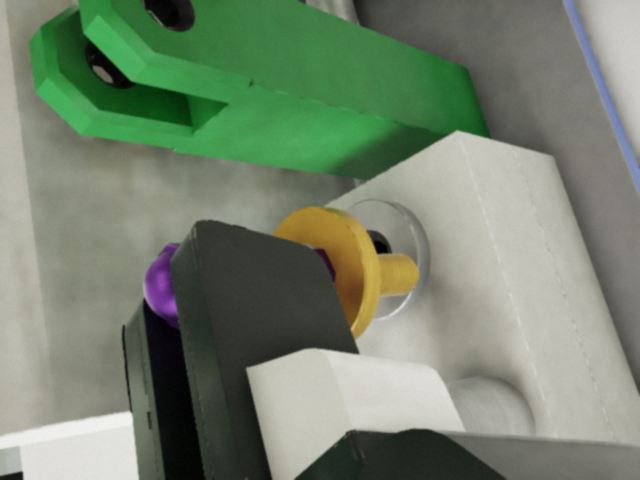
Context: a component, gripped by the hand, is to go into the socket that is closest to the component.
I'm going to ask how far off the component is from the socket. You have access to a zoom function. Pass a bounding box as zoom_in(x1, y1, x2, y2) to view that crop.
zoom_in(300, 150, 570, 420)
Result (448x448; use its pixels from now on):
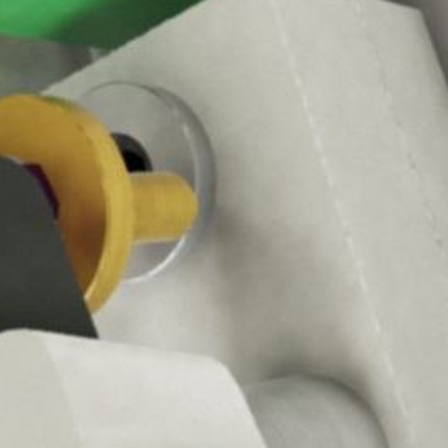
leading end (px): [181, 205]
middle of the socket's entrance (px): [115, 181]
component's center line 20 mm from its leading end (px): [69, 211]
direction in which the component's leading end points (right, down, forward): [0.69, 0.01, 0.72]
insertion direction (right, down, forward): [0.70, 0.03, 0.71]
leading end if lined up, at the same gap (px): [97, 181]
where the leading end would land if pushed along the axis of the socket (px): [198, 205]
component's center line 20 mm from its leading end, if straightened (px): [67, 206]
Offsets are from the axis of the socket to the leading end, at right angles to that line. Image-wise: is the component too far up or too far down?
Too far down
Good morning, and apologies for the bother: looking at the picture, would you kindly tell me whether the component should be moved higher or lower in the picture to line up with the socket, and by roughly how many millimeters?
Higher, by 3 mm
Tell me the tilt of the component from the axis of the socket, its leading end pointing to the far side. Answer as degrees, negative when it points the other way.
1
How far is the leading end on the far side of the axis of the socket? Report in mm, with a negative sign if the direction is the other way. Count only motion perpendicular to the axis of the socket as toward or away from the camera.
-13
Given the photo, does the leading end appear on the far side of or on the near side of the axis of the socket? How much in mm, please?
near side, 13 mm
